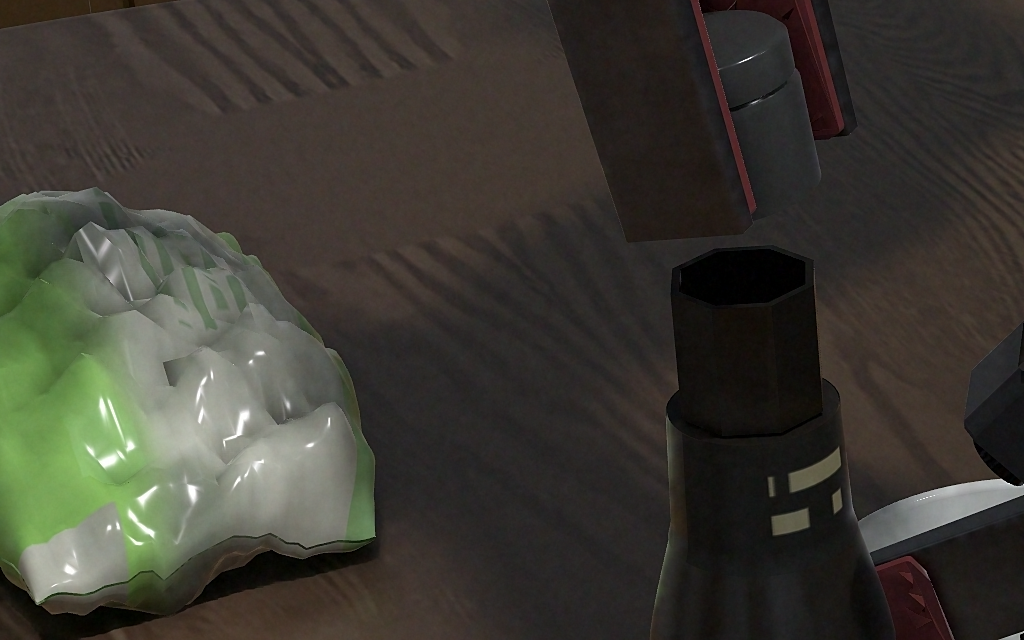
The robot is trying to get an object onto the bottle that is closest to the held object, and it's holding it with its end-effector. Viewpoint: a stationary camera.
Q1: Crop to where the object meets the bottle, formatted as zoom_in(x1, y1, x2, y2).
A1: zoom_in(570, 150, 900, 480)
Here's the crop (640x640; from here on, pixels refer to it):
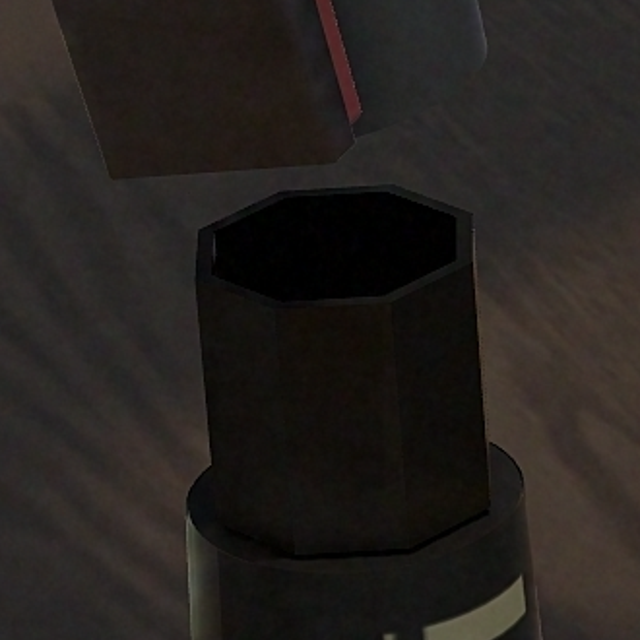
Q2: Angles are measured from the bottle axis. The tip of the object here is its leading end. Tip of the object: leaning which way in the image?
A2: Right
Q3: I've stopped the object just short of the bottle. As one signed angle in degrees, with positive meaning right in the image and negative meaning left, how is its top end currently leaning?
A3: -7°
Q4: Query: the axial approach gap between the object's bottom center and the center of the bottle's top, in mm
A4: 18 mm
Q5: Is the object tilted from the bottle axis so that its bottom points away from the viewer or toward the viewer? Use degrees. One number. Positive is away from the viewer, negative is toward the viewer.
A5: -3
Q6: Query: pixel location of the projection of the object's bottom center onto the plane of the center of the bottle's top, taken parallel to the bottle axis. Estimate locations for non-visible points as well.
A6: [323, 275]
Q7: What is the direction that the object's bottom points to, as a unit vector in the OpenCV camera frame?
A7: [0.22, 0.90, 0.36]
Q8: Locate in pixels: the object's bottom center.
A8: [307, 83]
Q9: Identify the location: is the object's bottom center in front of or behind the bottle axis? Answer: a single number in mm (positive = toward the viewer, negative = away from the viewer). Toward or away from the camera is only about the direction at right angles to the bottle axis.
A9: 6
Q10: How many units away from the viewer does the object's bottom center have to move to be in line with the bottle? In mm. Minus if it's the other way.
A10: 6
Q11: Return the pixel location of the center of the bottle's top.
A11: [333, 245]
